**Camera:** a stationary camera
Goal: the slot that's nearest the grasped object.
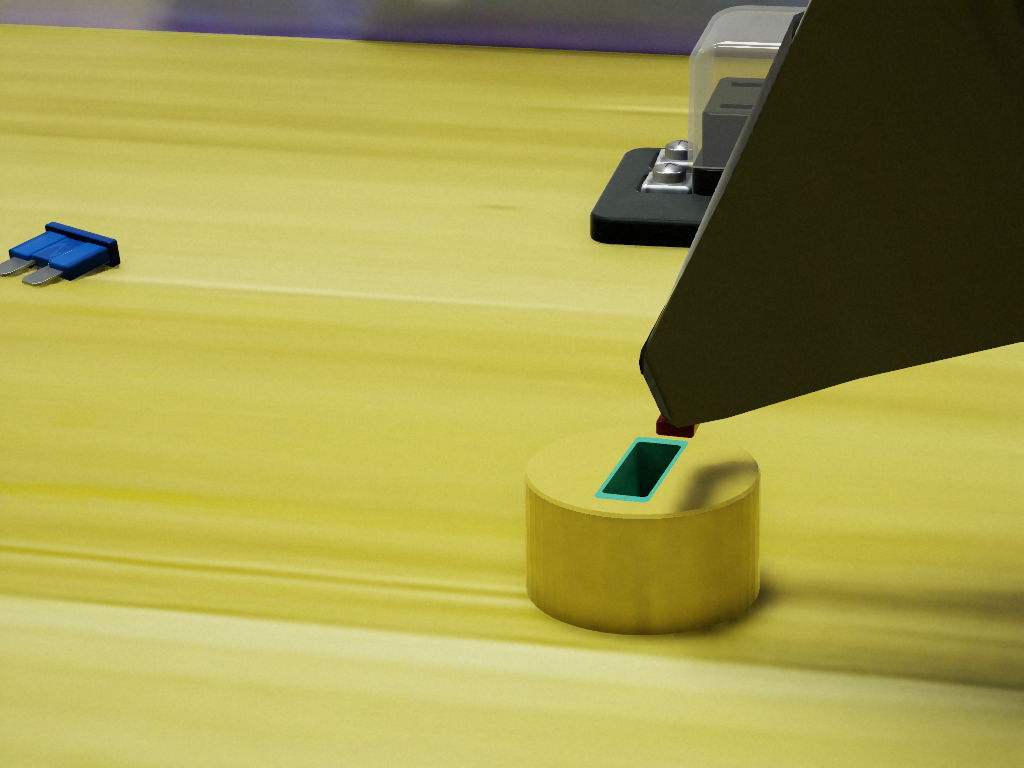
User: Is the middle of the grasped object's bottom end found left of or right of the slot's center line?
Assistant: Right
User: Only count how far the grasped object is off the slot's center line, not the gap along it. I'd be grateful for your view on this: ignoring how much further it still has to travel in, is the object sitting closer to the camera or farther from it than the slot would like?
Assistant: closer
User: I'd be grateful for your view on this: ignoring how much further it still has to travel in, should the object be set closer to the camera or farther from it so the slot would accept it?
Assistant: farther
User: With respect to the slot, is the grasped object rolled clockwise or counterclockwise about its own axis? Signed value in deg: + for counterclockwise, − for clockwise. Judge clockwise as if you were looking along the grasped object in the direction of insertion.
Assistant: 3
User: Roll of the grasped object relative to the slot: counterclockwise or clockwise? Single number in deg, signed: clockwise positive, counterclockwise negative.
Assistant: -3
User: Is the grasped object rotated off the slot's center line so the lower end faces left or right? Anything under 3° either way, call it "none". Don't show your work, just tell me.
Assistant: none
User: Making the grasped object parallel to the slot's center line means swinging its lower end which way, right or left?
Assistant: Right
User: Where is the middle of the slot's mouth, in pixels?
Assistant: [642, 468]
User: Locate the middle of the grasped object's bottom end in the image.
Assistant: [686, 413]
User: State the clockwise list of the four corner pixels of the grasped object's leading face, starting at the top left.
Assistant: [680, 389], [717, 392], [693, 439], [654, 435]
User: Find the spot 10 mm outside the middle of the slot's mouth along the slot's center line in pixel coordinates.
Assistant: [642, 405]
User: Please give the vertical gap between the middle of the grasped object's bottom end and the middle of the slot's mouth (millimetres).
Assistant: 11.7 mm
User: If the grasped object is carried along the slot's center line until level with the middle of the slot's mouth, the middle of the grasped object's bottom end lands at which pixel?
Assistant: [686, 489]
